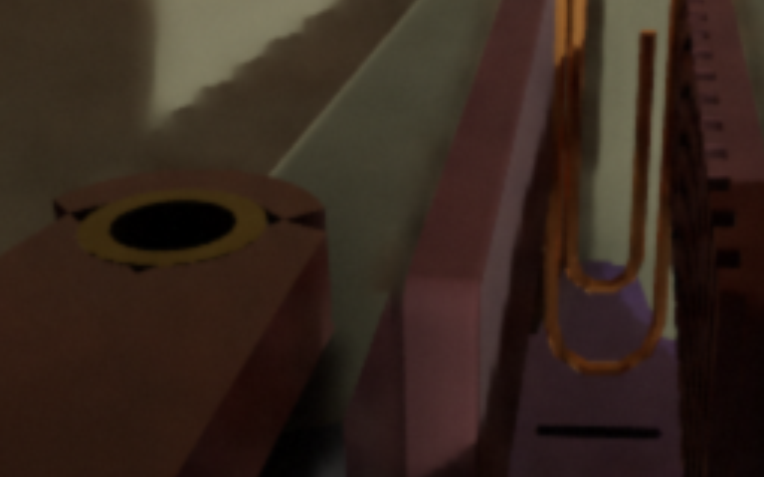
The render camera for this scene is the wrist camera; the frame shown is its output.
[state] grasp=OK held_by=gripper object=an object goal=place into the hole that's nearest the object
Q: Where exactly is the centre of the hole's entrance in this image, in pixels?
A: (598, 432)
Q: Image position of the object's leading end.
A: (602, 374)
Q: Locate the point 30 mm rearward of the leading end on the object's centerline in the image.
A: (616, 38)
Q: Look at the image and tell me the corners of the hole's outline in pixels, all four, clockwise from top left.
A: (534, 424), (662, 428), (662, 439), (533, 435)
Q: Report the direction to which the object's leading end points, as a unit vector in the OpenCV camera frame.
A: [-0.03, 0.91, 0.41]
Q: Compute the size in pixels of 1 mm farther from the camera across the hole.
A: 6.0
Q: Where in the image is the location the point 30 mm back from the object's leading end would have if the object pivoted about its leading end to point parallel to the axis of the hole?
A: (613, 35)
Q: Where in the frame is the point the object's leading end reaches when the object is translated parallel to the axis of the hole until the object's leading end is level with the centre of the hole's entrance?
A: (600, 431)
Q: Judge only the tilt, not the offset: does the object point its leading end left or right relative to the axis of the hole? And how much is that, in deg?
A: Left, 0.6°
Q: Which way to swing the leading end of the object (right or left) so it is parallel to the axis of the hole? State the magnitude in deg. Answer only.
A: Right, 0.6°
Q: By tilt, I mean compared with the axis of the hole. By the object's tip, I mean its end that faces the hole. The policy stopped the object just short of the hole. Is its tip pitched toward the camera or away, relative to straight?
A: Its tip is pitched away from the camera.
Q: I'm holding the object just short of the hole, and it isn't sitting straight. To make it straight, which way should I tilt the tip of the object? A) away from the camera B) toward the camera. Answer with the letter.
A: B
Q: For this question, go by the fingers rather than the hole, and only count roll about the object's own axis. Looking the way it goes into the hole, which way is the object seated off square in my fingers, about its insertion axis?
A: Counterclockwise
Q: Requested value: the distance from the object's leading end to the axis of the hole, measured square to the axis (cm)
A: 0.03 cm
